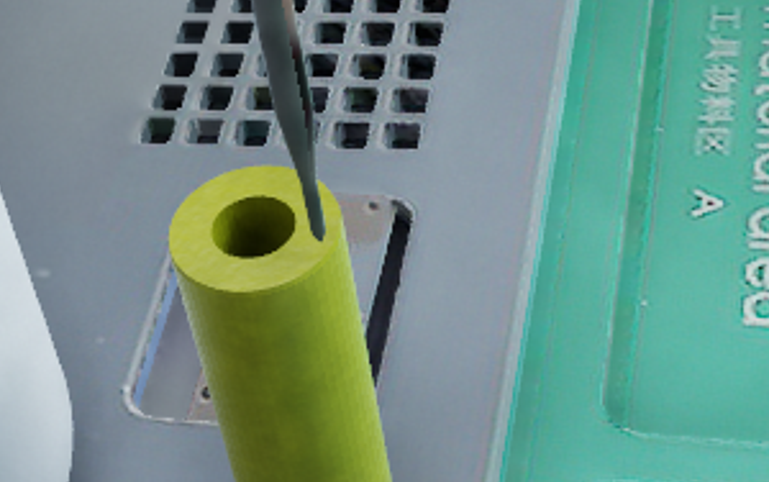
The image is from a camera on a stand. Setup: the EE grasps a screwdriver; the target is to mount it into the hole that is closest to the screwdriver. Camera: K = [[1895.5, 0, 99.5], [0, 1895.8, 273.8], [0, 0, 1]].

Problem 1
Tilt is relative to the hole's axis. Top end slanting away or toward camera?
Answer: away

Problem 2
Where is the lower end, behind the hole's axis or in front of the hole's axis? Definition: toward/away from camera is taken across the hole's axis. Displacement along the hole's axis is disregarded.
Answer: In front

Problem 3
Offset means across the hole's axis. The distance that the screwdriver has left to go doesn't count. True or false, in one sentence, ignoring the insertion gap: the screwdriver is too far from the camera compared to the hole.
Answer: False, it is not too far from the camera.
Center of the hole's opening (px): (253, 226)
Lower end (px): (320, 240)
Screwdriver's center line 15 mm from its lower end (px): (293, 107)
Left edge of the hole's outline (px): (211, 235)
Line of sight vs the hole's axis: 45 degrees
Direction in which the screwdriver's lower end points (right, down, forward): [0.22, 0.75, 0.62]
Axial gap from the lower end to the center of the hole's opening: 0.9 mm
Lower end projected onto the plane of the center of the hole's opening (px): (321, 247)
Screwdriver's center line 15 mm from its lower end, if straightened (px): (296, 120)
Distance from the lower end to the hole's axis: 7.3 mm
